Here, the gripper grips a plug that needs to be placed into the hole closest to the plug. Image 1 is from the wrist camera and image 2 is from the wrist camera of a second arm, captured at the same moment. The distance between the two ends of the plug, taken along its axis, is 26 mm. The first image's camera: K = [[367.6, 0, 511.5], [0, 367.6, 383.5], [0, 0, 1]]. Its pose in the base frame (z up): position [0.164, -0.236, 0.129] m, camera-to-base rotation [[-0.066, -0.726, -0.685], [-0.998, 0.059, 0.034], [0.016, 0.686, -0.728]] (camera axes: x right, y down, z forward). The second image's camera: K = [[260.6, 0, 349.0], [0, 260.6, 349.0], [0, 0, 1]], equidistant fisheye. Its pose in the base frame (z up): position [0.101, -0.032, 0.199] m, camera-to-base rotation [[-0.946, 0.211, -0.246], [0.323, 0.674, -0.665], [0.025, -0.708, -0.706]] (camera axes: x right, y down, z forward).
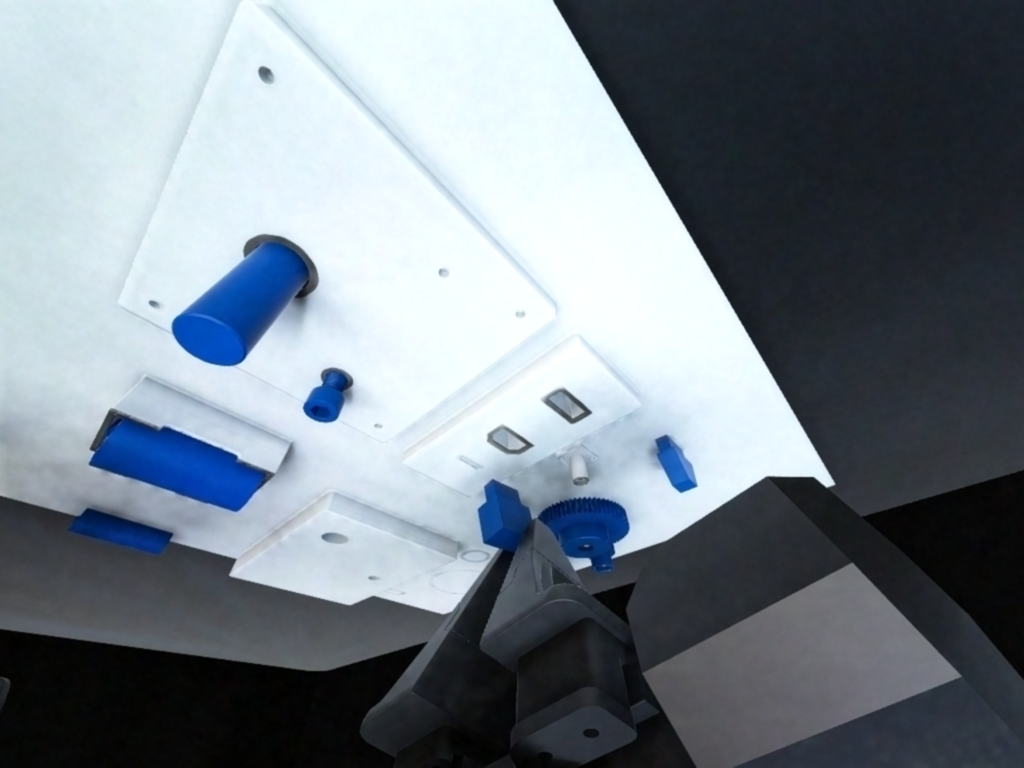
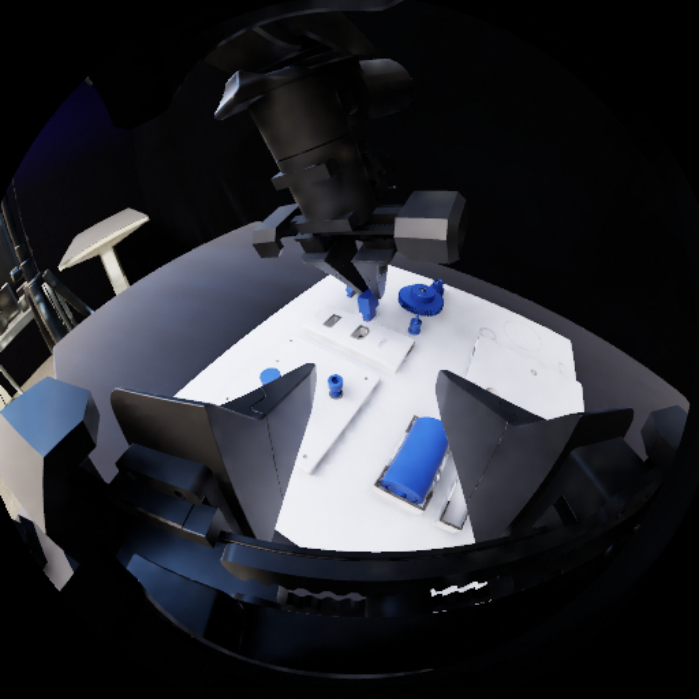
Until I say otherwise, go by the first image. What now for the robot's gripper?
Swing the plug's back end 11 degrees left and 7 degrees away from the camera, pivoting on its leading end. Shift the plug 4.1 mm right and 7.5 mm towards the camera. Then guide it straight in.
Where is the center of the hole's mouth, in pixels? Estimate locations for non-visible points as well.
(508, 441)
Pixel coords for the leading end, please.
(499, 489)
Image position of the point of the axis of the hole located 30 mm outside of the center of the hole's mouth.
(508, 496)
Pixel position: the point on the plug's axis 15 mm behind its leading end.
(506, 517)
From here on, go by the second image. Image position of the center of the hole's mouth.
(360, 332)
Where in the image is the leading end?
(370, 317)
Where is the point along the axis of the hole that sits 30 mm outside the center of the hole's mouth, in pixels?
(362, 310)
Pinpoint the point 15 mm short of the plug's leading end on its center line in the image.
(368, 304)
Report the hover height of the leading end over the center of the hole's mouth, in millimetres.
22.4
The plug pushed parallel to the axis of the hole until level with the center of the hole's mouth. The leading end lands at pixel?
(368, 334)
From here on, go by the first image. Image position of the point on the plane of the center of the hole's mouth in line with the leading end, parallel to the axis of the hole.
(500, 450)
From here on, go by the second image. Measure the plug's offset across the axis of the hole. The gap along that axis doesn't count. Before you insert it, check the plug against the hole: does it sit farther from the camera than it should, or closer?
Closer
